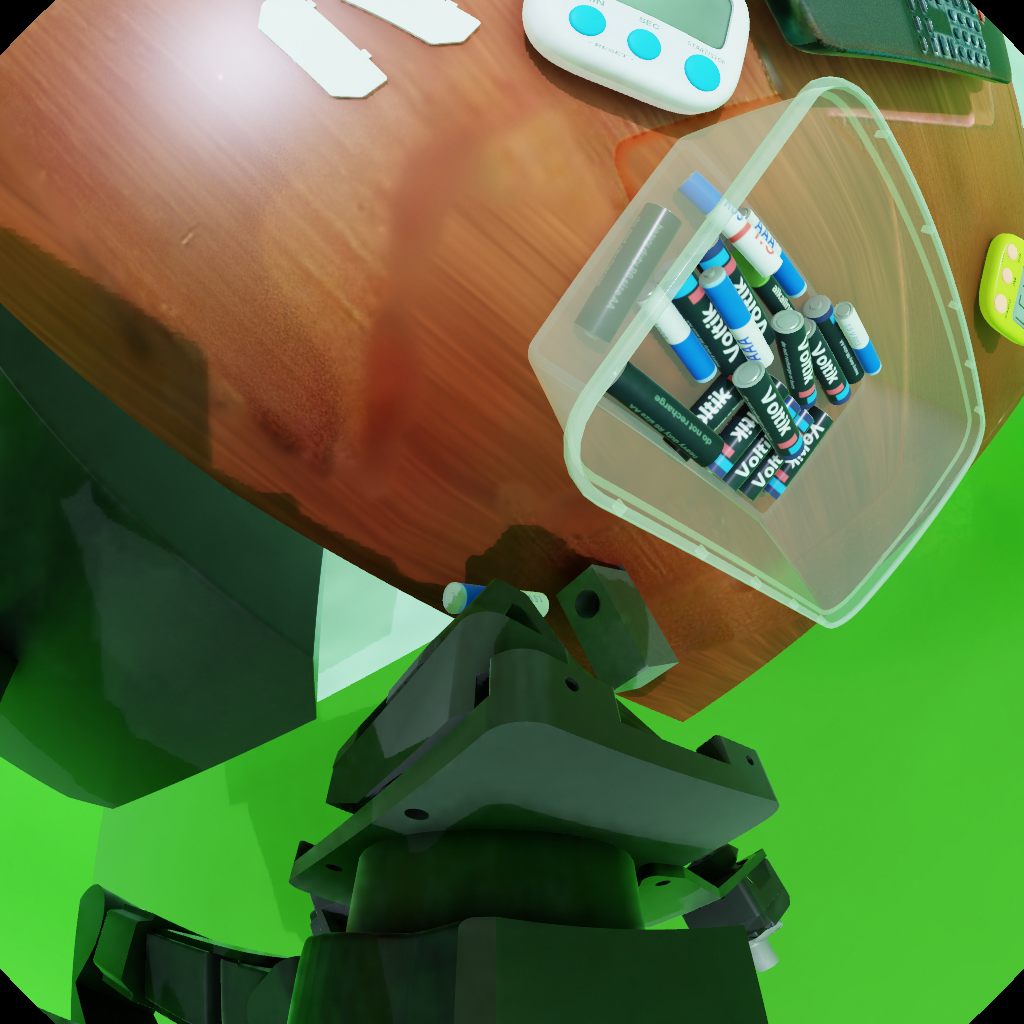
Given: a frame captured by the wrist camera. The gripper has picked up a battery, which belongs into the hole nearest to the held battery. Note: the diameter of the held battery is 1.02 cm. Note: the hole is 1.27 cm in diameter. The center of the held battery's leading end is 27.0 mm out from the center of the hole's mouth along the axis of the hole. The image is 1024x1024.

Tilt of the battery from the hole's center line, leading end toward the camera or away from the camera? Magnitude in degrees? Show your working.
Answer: If it were straight, the battery would be seen about 40° from end-on
It's seen about 40° from end-on
Its back end leans 40 - 40 = 0°
So: 0°
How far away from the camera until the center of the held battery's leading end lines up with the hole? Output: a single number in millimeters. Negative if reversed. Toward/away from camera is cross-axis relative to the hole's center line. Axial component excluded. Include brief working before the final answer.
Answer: Leading end at (539, 605), hole at (587, 604)
Gap along the axis ≈ 27.0 mm
Pushed straight in, it lands at (579, 608)
Its miss has a component of 7.4 px away from the camera
Scale that way ≈ 1.9 px/mm
Offset = 7.4 / 1.9 = 3.9 mm
So: -3.9
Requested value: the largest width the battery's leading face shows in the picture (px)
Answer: 26 px
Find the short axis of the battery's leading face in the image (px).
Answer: 20 px
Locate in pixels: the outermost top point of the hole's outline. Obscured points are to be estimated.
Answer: (588, 589)
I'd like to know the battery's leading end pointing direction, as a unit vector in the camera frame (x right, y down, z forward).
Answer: [0.68, 0.20, 0.70]
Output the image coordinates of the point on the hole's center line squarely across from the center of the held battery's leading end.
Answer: (547, 600)
